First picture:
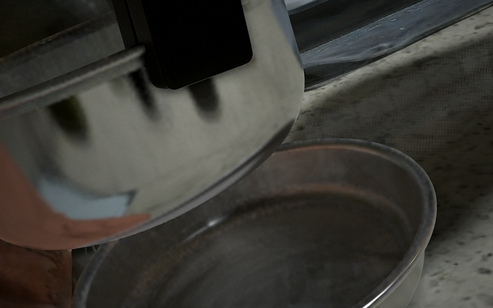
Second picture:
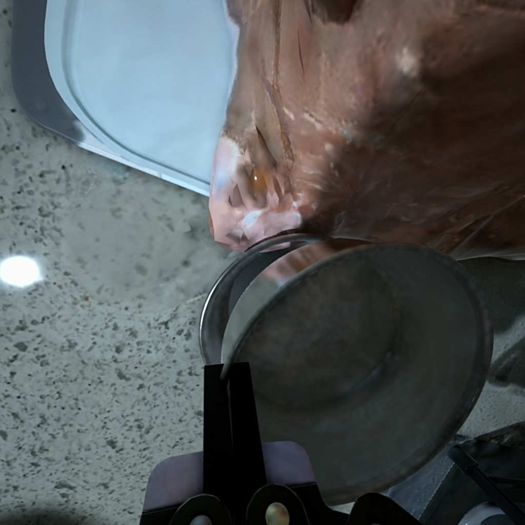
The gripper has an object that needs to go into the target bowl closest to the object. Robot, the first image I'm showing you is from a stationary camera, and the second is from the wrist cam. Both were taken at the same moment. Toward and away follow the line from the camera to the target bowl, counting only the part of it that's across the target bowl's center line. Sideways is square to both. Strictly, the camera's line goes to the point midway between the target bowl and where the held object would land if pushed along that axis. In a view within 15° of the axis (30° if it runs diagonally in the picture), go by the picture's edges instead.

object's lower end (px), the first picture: (156,161)
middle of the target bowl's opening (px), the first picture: (243,227)
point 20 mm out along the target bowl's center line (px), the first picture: (224,180)
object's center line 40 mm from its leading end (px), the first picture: (99,40)
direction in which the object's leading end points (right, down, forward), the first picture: [0.34, 0.86, 0.37]
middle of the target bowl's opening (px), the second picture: (298,330)
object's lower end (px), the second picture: (320,333)
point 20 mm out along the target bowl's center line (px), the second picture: (309,346)
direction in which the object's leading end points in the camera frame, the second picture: [-0.22, -0.26, 0.94]
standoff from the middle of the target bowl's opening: 41 mm
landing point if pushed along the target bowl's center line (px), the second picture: (294,301)
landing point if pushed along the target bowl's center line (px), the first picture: (204,265)
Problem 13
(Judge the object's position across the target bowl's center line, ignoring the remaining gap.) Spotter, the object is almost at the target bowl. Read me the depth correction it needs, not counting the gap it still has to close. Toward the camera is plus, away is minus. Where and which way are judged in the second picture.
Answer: -20 mm
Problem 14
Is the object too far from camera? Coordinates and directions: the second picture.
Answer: No
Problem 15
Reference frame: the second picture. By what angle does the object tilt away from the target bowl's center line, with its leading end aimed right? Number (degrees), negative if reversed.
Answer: -0.5
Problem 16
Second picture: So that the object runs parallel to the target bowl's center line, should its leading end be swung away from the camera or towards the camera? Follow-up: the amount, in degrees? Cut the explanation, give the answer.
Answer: away, 0.4 deg
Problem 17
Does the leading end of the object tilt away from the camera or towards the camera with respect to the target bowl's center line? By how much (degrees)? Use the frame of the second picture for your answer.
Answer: towards, 0.4 deg
